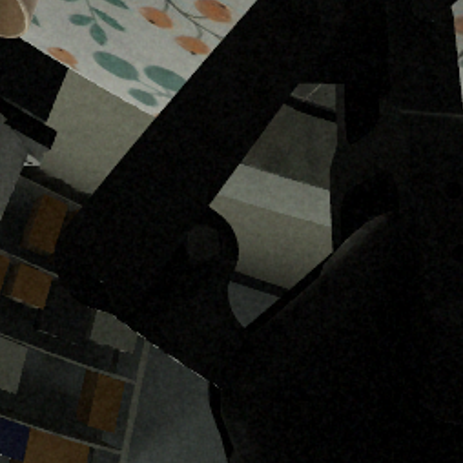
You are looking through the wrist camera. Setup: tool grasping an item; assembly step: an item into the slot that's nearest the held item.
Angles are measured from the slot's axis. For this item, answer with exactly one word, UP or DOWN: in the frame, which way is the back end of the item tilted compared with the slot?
DOWN
